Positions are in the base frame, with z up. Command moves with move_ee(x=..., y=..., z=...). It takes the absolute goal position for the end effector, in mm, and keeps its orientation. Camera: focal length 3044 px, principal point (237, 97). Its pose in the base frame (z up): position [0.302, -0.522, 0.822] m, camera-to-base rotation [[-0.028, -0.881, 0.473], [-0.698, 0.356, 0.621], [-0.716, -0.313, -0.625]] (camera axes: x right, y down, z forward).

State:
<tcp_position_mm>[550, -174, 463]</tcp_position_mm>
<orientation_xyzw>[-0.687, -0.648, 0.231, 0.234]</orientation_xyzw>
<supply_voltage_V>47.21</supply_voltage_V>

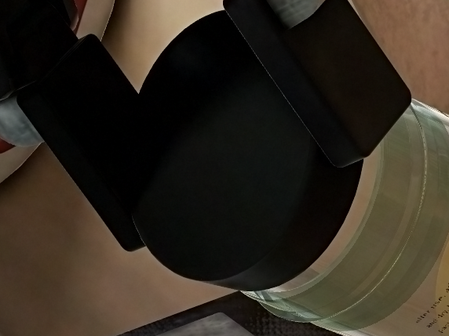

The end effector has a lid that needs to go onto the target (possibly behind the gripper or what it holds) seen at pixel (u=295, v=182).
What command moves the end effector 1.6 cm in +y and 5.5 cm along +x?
move_ee(x=605, y=-158, z=463)
